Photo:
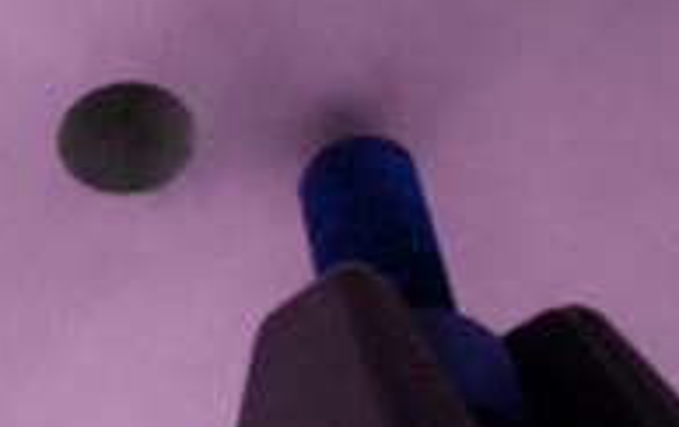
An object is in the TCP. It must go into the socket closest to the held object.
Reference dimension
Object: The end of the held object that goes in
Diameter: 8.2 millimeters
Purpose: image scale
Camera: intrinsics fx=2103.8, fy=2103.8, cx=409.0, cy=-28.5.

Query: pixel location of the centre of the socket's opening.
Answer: (127, 140)

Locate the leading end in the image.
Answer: (357, 180)

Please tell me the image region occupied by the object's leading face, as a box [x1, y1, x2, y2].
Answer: [296, 131, 417, 228]

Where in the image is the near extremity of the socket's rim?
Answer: (116, 86)

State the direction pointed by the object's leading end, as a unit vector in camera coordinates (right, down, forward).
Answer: [-0.16, -0.53, 0.83]

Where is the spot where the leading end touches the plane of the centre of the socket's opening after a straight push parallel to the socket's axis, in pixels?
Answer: (349, 149)

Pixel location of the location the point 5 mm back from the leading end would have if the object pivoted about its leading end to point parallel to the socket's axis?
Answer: (368, 227)

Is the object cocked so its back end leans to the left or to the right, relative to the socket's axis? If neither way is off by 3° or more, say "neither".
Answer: neither

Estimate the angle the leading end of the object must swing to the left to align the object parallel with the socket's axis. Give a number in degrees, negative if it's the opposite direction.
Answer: 0

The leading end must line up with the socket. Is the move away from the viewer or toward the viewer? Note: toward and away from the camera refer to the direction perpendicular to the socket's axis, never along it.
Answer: toward

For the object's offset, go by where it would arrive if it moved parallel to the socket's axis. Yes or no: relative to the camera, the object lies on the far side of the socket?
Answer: Yes
